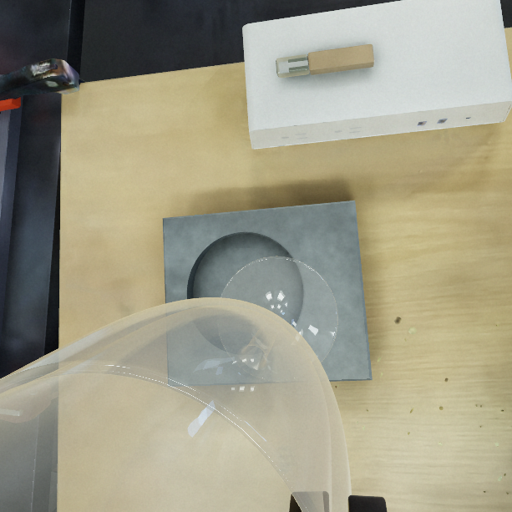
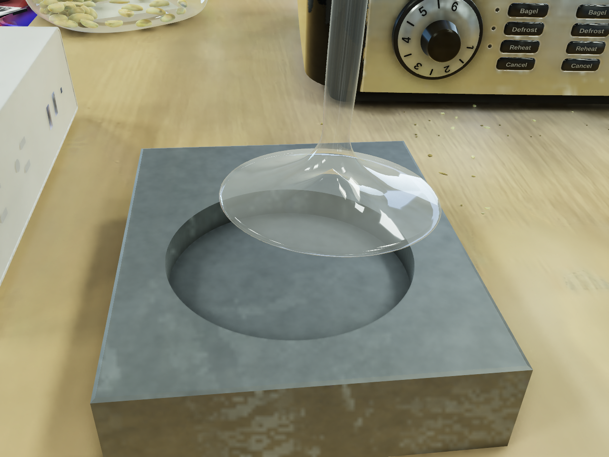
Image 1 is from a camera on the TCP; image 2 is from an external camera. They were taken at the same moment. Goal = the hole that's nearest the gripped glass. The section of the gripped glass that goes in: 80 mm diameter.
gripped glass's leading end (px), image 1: (277, 317)
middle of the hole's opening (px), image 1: (244, 292)
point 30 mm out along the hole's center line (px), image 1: (230, 298)
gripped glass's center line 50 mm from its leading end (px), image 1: (264, 338)
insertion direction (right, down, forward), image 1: [0.14, 0.12, 0.98]
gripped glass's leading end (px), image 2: (329, 197)
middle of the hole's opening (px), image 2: (290, 252)
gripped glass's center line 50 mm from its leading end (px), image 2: (342, 61)
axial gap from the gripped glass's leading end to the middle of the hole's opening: 6.5 mm
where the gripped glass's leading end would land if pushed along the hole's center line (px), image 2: (328, 212)
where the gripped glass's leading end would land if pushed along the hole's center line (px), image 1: (278, 315)
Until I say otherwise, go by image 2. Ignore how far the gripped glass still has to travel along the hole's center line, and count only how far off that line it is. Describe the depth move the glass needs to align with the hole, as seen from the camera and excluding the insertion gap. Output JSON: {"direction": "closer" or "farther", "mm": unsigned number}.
{"direction": "closer", "mm": 25.6}
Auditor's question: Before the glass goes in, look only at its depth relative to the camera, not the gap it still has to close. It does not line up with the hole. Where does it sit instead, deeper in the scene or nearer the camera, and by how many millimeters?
Deeper in the scene, 25.6 mm
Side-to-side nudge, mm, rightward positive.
-12.9 mm
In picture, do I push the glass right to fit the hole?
No
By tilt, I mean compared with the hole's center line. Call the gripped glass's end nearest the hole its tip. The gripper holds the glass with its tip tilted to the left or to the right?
The tip is tilted to the left.
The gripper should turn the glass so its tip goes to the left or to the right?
So the tip goes to the right.
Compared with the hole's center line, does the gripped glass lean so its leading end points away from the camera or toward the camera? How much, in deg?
toward, 3.6°
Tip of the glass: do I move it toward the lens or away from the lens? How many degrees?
Away from the lens, 3.6°
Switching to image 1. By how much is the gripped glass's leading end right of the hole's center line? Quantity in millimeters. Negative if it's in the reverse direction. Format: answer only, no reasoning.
24.6
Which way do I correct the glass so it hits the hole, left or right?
left
